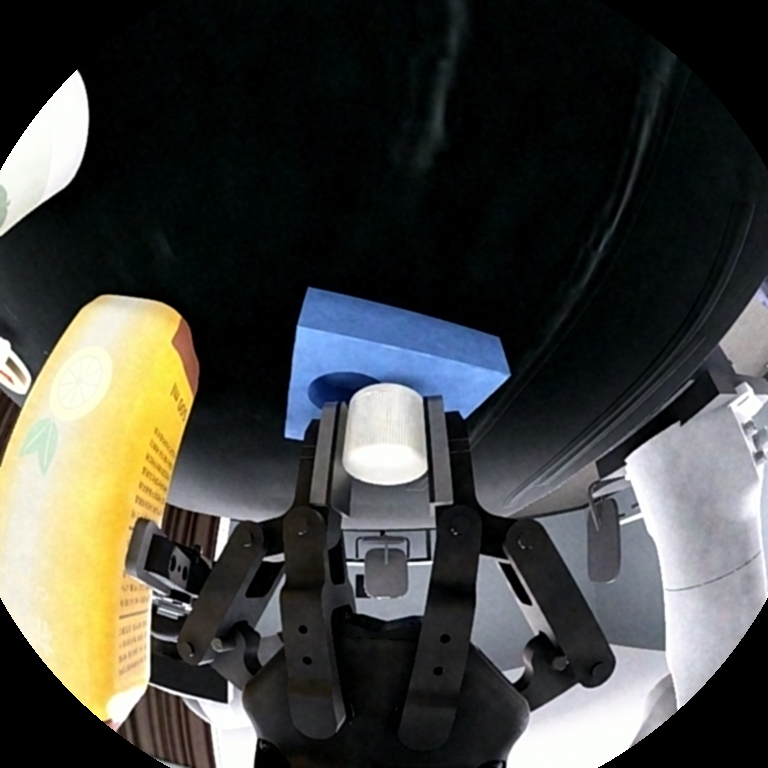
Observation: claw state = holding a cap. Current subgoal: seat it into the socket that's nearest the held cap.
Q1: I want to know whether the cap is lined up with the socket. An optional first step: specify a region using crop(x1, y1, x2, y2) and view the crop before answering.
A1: crop(220, 330, 520, 630)
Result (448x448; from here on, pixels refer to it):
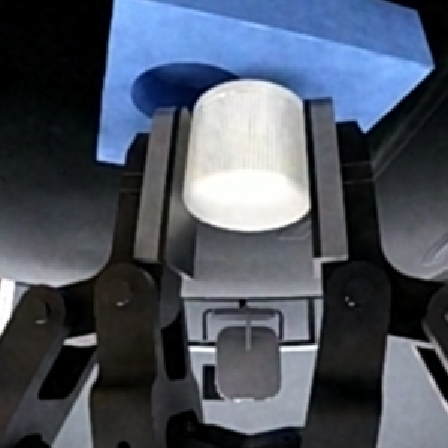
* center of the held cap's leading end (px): x=250, y=118
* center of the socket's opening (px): x=191, y=99
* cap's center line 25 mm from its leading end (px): x=247, y=205
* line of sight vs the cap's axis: 52 deg
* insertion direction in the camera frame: [0.00, -0.82, 0.58]
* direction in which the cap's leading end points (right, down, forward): [0.03, -0.73, 0.68]
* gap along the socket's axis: 5.5 mm
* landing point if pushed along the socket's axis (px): x=249, y=100
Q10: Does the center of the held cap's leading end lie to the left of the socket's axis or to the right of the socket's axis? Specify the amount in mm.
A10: right, 15.3 mm
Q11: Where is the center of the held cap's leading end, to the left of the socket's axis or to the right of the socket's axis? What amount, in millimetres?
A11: right, 15.3 mm
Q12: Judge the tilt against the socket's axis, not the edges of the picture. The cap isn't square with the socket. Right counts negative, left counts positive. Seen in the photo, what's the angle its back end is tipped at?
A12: 3°
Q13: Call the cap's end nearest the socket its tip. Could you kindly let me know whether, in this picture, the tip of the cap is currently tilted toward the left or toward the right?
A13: The tip is tilted toward the right.
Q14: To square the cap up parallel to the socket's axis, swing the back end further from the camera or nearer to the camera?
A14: further
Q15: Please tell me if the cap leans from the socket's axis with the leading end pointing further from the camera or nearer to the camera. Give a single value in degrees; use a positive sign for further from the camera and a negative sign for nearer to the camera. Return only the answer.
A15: 7
